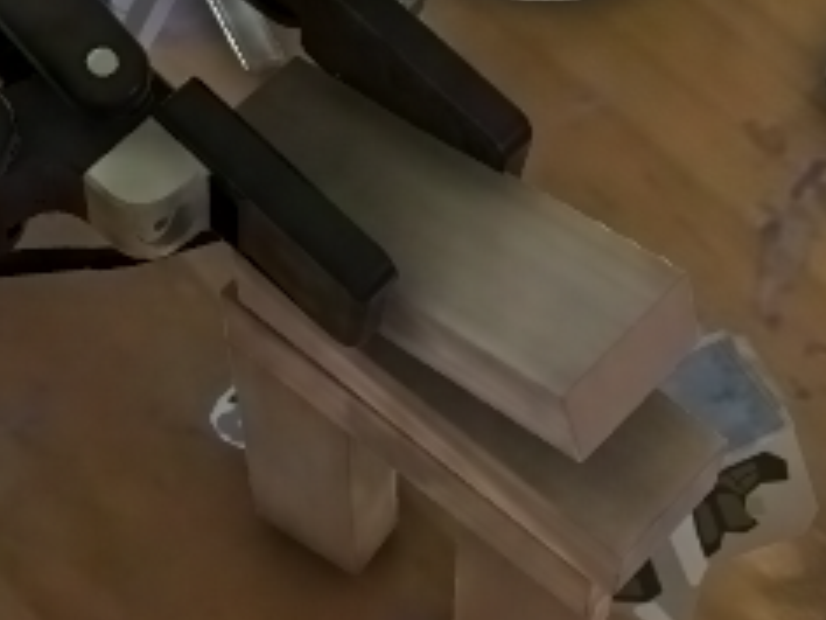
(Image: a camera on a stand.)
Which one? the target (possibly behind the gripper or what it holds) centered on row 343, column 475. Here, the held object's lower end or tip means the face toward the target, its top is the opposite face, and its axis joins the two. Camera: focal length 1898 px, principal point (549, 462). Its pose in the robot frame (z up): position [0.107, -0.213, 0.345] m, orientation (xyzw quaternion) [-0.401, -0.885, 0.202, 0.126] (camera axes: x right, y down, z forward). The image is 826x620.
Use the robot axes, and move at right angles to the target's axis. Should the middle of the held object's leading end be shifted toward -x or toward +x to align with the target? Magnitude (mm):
-x, 1 mm
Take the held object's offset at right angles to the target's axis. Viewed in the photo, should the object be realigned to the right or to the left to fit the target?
Right
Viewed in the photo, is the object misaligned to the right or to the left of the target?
Left
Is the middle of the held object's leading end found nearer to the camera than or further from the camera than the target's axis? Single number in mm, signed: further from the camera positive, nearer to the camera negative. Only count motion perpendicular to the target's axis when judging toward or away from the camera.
3
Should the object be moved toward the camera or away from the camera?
toward the camera
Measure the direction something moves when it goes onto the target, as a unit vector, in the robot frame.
[0.00, 0.00, -1.00]
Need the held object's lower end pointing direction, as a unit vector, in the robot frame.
[-0.05, 0.27, -0.96]
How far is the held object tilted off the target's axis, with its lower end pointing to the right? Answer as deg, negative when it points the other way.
14
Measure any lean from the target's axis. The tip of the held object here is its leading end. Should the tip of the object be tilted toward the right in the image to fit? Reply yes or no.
no
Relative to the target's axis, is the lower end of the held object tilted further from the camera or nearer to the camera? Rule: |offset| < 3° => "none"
Nearer
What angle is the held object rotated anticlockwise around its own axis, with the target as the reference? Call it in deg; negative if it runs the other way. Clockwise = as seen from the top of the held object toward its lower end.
-1
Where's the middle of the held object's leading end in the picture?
(441, 279)
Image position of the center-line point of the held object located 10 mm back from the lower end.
(425, 233)
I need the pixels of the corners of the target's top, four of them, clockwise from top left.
(225, 248), (344, 146), (734, 441), (622, 562)
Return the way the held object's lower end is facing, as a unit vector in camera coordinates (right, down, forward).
[0.18, 0.56, 0.81]
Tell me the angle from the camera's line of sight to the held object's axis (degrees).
42°
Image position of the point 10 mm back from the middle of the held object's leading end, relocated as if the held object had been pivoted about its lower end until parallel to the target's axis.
(442, 240)
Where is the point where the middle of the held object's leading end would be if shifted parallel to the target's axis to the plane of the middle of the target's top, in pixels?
(440, 325)
